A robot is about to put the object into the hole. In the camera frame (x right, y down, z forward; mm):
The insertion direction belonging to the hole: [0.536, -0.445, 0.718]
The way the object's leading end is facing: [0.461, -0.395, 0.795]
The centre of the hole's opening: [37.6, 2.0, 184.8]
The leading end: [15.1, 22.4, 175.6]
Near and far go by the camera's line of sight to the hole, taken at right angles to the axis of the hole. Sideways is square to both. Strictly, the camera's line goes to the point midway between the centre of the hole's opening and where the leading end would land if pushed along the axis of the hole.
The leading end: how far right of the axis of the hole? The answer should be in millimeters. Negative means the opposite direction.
-2.1
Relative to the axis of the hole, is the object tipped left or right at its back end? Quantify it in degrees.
Right, 2°
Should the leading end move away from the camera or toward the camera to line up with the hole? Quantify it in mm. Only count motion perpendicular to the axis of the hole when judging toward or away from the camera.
Toward, 15.3 mm
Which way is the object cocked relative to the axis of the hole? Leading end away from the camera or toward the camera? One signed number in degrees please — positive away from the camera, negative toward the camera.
6
